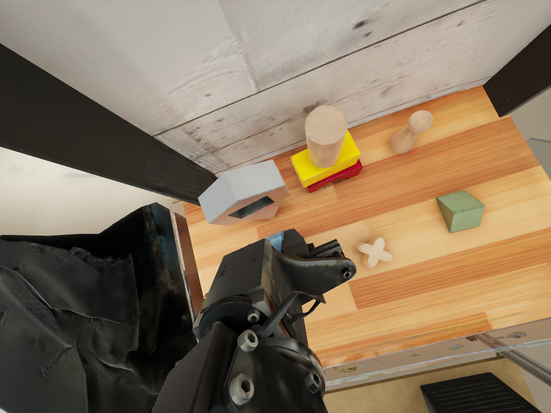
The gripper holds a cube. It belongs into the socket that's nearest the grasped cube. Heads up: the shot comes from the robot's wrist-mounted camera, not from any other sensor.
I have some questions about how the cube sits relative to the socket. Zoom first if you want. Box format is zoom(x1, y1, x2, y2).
zoom(200, 160, 310, 270)
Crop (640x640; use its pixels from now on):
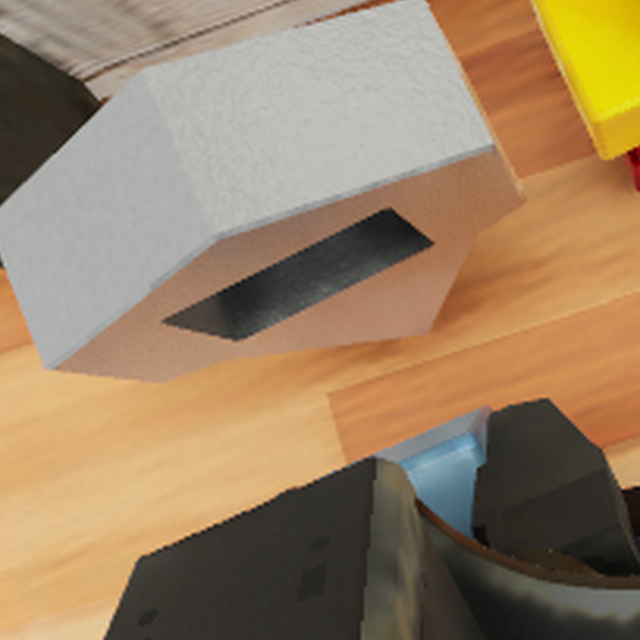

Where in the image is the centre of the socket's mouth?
(307, 280)

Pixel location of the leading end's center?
(384, 456)

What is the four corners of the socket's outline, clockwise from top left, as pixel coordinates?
(156, 322), (389, 205), (436, 244), (239, 342)

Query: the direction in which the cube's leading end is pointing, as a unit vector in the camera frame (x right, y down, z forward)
[-0.41, -0.91, 0.01]

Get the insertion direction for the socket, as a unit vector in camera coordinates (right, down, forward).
[-0.42, -0.89, 0.20]

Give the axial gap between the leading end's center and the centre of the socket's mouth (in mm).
26.7 mm

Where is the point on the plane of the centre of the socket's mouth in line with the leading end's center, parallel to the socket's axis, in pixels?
(310, 287)

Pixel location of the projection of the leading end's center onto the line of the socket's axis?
(384, 453)

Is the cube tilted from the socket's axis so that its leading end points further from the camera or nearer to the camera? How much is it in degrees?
Nearer, 11 deg

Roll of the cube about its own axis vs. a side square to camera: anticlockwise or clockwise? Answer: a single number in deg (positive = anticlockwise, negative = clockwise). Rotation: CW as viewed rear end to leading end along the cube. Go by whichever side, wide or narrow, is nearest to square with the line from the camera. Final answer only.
13

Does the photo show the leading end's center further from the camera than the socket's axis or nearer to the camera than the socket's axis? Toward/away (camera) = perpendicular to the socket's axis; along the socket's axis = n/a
Further

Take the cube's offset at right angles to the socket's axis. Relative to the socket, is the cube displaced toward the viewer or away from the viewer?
Away from the viewer
